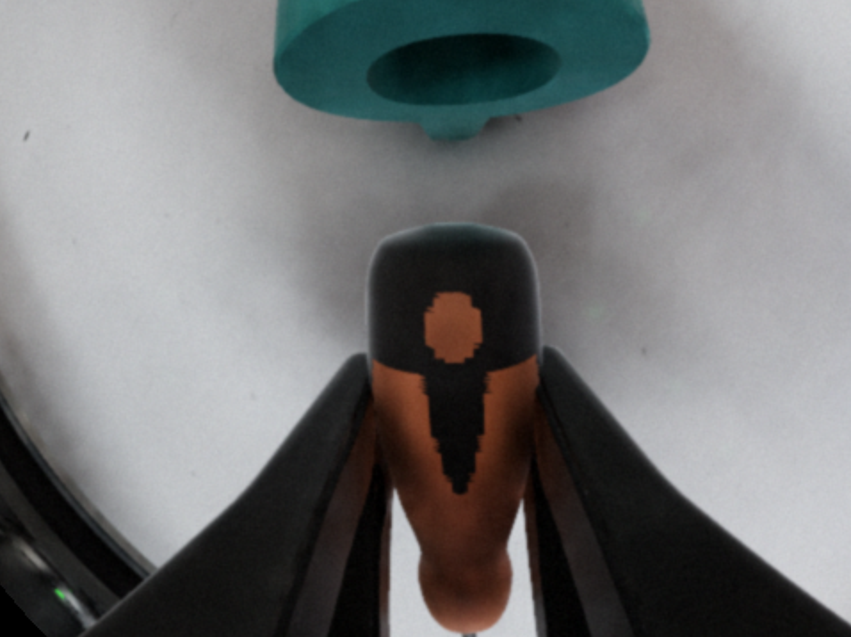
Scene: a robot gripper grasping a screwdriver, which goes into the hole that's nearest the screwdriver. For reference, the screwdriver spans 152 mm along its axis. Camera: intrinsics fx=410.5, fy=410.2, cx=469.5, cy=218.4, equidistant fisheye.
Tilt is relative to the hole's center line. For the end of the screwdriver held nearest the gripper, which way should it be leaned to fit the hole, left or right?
right

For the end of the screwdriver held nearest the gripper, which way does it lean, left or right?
left

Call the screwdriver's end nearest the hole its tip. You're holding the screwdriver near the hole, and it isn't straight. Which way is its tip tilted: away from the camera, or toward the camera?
toward

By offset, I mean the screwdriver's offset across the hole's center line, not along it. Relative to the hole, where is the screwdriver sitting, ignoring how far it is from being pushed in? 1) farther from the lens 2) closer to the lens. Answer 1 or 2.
1

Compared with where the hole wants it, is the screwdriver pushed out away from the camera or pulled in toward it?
Pushed out

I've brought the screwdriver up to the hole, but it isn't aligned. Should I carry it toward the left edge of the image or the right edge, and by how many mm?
The right edge, 3.2 mm

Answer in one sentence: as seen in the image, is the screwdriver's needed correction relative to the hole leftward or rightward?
Its needed correction is rightward.
